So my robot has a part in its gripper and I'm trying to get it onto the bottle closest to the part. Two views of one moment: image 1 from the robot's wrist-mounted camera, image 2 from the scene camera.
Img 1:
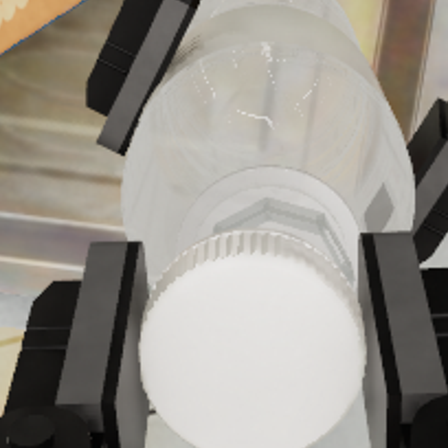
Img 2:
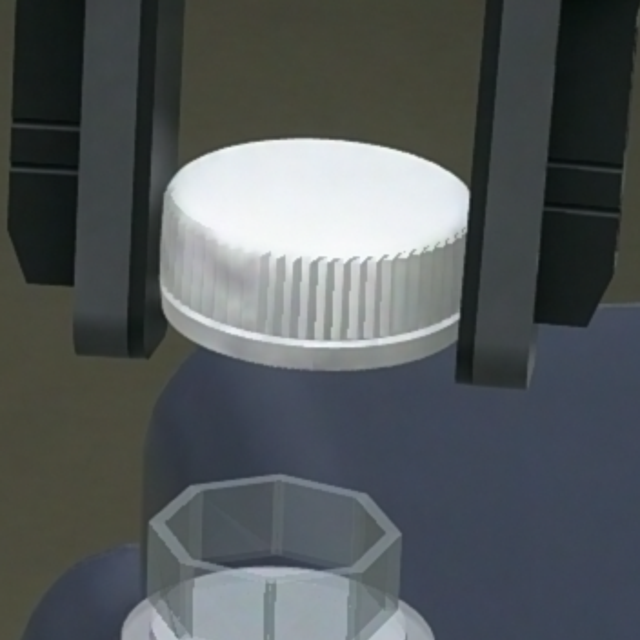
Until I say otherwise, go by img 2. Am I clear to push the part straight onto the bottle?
No. Move the part 3.1 mm left and 3.0 mm away from the camera. Then push it straight on.

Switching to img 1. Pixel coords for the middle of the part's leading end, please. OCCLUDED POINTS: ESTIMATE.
(252, 328)

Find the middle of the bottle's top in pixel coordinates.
(275, 286)

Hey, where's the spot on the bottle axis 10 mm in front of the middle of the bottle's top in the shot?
(276, 308)

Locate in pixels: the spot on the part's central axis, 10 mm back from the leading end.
(251, 357)

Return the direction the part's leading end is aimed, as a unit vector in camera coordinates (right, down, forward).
[0.03, -0.34, 0.94]

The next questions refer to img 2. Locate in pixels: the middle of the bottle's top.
(274, 528)

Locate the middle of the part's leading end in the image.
(315, 310)

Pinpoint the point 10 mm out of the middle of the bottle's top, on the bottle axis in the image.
(277, 435)

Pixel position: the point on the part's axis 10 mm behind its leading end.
(320, 211)

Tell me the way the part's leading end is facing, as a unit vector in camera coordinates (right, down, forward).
[-0.05, 0.89, 0.45]

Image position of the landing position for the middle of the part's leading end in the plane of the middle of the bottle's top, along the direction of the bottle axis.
(305, 543)

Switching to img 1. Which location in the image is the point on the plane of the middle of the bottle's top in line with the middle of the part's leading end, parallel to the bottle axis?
(253, 270)
